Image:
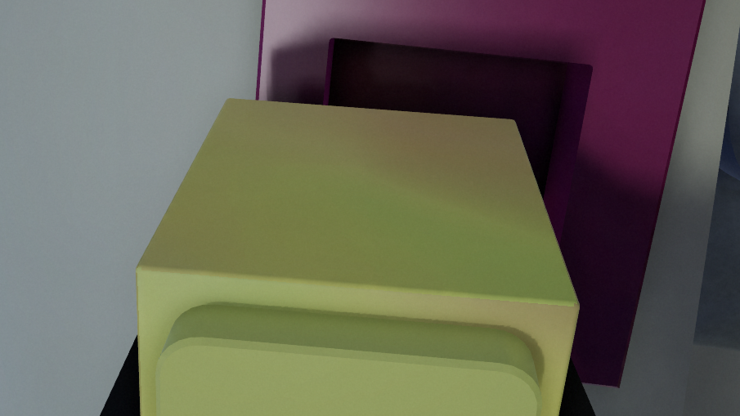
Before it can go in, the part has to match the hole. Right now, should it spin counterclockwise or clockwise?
clockwise
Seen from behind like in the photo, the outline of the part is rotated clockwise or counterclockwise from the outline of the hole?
counterclockwise
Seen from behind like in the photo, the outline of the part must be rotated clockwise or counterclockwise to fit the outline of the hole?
clockwise
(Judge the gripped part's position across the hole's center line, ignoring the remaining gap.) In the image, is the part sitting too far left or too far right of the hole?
Left
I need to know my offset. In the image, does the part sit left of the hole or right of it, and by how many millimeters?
Left of it, 10.4 mm
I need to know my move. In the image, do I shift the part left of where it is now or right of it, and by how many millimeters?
Right of it, 10.4 mm
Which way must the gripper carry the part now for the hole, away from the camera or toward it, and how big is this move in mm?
Toward the camera, 2.2 mm.
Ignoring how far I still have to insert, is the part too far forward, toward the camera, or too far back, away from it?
It's too far back.
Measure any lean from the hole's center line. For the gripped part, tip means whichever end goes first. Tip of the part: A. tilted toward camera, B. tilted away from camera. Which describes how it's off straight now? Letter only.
A
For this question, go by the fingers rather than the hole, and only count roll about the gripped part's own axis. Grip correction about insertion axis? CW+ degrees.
-8°
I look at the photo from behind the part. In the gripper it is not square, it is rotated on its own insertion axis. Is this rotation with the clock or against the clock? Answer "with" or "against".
with
